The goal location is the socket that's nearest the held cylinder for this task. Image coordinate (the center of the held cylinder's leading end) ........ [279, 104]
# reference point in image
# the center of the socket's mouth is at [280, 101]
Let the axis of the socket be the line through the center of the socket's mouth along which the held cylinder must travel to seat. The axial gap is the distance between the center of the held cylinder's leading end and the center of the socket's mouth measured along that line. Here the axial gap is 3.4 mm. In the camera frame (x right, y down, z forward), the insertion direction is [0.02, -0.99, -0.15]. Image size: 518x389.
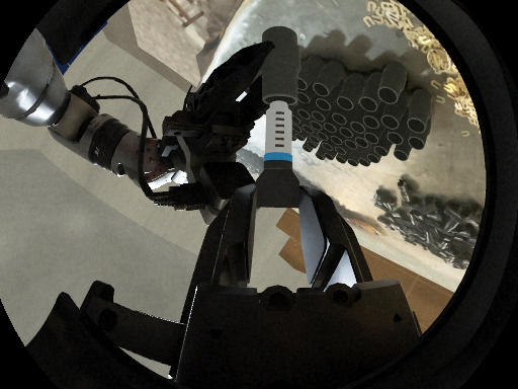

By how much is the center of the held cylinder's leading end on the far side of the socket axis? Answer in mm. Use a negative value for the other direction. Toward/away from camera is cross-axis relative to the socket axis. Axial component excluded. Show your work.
Leading end at [279, 104], socket at [280, 101]
Gap along the axis ≈ 3.4 mm
Pushed straight in, it lands at [279, 99]
Its miss has a component of 1.9 px nearer to the camera
Scale that way ≈ 0.56 px/mm
Offset = 1.9 / 0.56 = 3.4 mm
Answer: -3.4

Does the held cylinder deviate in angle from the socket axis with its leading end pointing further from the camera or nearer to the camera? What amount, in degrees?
Further, 8°
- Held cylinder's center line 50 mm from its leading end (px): [277, 192]
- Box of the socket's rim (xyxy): [264, 95, 295, 105]
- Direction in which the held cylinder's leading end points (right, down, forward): [0.03, -1.00, -0.01]
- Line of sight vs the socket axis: 71°
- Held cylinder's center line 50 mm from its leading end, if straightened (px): [277, 191]
